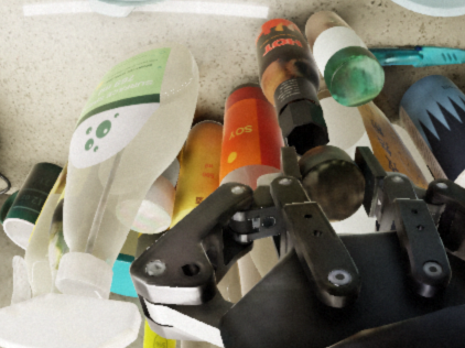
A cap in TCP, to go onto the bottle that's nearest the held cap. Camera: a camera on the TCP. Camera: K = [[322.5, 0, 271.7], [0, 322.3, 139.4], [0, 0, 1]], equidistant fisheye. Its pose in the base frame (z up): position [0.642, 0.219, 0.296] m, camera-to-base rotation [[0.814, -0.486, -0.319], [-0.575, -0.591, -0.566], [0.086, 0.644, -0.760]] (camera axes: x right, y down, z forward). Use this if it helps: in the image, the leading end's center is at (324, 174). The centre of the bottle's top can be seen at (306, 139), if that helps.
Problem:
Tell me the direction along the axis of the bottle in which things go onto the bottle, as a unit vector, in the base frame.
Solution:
[0.00, 0.00, -1.00]
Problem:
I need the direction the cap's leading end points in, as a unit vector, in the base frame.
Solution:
[-0.19, -0.38, -0.90]
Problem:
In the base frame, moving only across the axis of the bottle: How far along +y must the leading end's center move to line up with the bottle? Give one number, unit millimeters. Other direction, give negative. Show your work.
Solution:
Move right ≈ -4.7 mm, along [0.94, -0.33, 0.00]
Move to the far side ≈ -5.7 mm, along [-0.33, -0.94, 0.00]
y: -4.7 × -0.33 + -5.7 × -0.94 = 6.9 mm
So: 6.9
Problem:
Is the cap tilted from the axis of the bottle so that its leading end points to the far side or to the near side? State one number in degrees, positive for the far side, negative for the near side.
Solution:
25
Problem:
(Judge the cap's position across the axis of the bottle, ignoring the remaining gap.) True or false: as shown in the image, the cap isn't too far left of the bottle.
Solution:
True
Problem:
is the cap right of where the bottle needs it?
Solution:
yes
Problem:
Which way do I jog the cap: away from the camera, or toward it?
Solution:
toward
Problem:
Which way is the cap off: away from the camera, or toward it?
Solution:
away
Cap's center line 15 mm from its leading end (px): (329, 185)
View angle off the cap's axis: 24°
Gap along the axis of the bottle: 25.1 mm
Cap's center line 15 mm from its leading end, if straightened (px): (330, 195)
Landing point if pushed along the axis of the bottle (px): (316, 144)
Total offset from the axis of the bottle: 7.4 mm
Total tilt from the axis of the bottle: 25°
